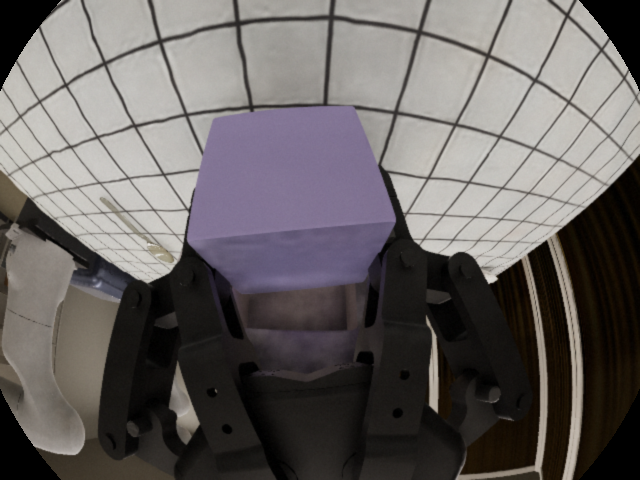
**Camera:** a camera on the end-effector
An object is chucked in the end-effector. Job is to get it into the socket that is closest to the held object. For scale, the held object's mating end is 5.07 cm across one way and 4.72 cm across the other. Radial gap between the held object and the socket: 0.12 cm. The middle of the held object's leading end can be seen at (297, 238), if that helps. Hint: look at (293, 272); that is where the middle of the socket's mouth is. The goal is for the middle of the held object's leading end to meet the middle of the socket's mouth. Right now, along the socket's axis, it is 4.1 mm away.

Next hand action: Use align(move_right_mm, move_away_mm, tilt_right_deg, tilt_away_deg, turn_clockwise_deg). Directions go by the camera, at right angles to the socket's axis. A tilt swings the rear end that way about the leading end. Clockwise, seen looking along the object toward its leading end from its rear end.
align(-3.9, -13.7, 0, 0, 7)
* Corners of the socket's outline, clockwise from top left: (241, 222), (351, 223), (357, 330), (228, 326)
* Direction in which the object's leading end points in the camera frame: [-0.03, 0.46, 0.89]
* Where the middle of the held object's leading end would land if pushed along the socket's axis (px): (297, 242)
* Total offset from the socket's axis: 14 mm
